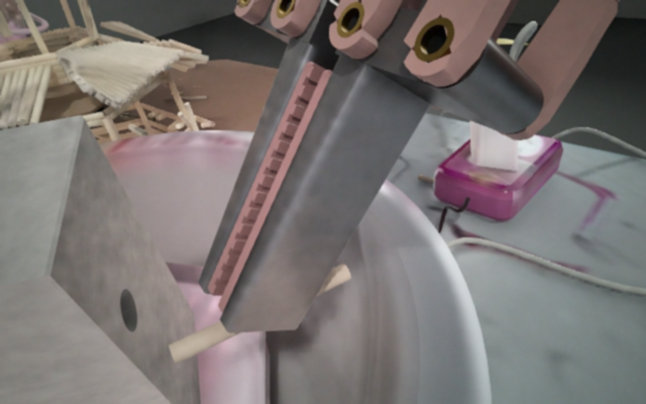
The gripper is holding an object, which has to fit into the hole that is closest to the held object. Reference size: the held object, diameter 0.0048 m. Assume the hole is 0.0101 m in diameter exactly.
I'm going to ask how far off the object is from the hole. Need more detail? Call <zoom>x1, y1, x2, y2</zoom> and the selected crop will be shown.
<zoom>60, 224, 240, 404</zoom>
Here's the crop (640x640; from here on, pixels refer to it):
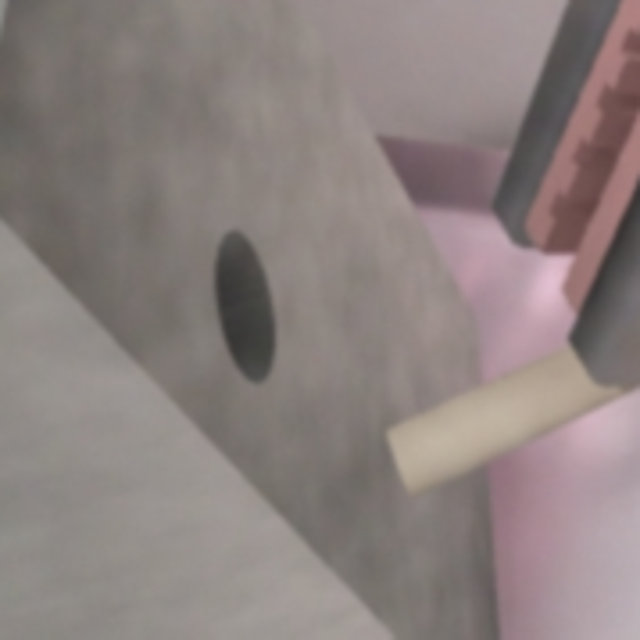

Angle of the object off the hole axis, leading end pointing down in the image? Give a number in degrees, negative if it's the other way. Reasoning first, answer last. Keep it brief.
Leading end at (400, 464)
10 mm back along its center line: (545, 394)
If it were straight, that would be at (551, 421)
The difference has a component of 26.3 px up in the image
At about 15.24 px/mm, that's 26.3 / 15.24 = 1.7 mm
Its rear end leans asin(1.7 / 10) = 10° that way, so its leading end points down in the image
So: 10

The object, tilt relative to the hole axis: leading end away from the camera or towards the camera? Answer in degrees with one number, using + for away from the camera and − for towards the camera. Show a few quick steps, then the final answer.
If it were straight, the object would be seen about 75° from end-on
It's seen about 85° from end-on
Its rear end leans 85 - 75 = 10° away from the camera, so its leading end points towards the camera
So: -10

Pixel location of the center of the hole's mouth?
(246, 306)

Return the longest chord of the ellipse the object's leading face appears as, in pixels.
74

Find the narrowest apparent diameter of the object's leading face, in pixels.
7

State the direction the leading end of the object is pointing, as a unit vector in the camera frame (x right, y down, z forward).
[-0.87, 0.35, -0.35]

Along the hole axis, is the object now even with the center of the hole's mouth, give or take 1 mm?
No

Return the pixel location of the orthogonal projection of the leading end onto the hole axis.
(361, 276)

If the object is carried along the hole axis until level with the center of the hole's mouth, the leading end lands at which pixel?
(283, 497)

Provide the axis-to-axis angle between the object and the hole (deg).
14
